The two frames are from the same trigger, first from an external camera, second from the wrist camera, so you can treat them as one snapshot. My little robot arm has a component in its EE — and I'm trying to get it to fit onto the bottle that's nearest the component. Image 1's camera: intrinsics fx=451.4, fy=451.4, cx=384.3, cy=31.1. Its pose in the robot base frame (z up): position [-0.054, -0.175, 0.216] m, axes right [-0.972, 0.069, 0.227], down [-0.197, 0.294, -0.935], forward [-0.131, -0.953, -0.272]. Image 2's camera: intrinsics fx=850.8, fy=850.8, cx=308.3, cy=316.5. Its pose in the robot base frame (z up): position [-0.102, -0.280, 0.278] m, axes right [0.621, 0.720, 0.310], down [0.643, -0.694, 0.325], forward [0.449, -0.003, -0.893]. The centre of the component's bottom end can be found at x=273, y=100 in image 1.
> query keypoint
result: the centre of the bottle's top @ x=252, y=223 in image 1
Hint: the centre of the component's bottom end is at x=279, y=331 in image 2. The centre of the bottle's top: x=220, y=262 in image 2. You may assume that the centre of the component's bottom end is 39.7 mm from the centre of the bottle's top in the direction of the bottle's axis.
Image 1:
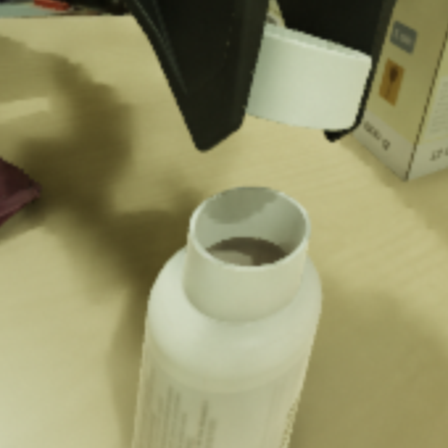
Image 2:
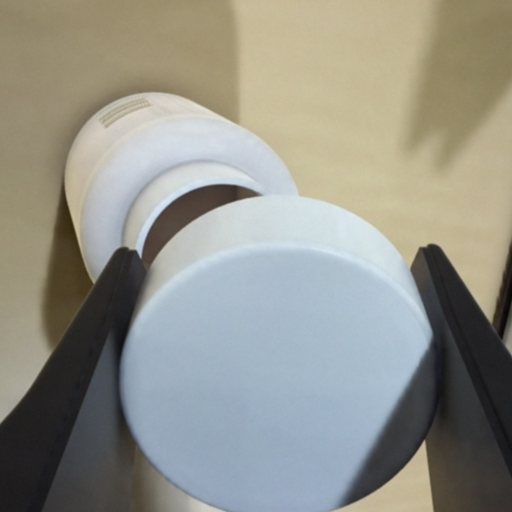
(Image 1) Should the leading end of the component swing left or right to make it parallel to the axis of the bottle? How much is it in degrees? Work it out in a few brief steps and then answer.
Leading end at x=273, y=100
10 mm back along its center line: x=284, y=64
If it were straight, that would be at x=279, y=66
The difference has a component of 4.6 px right
At about 3.9 px/mm, that's 4.6 / 3.9 = 1.2 mm
Its back end leans asin(1.2 / 10) = 7° that way, so its leading end points left
Answer: right, 7°
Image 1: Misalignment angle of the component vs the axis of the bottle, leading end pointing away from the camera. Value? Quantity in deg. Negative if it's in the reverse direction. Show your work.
Leading end at x=273, y=100
10 mm back along its center line: x=284, y=64
If it were straight, that would be at x=279, y=66
The difference has a component of 3.9 px away from the camera
At about 1.47 px/mm, that's 3.9 / 1.47 = 2.7 mm
Its back end leans asin(2.7 / 10) = 16° that way, so its leading end points toward the camera
Answer: -16
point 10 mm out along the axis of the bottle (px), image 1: x=258, y=194
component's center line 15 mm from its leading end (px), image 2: x=280, y=380
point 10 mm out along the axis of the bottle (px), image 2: x=232, y=277
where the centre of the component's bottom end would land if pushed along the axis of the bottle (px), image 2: x=223, y=263
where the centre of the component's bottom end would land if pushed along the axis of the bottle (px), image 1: x=251, y=223
